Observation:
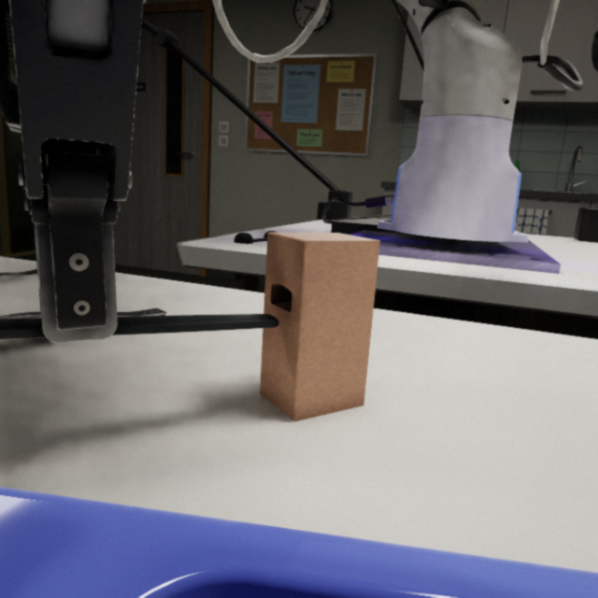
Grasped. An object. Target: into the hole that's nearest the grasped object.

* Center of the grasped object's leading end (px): [275, 320]
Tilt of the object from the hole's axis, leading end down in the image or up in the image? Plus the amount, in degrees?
4 degrees down
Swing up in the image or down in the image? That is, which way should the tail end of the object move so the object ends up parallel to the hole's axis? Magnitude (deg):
4 degrees down
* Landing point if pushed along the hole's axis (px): [284, 319]
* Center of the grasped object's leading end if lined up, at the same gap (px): [272, 297]
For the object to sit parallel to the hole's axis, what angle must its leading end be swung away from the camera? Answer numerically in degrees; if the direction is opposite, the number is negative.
3
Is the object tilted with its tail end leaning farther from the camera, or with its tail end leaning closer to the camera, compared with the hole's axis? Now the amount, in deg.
3 degrees farther
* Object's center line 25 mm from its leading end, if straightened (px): [219, 325]
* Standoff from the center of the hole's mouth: 4.3 mm
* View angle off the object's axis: 64 degrees
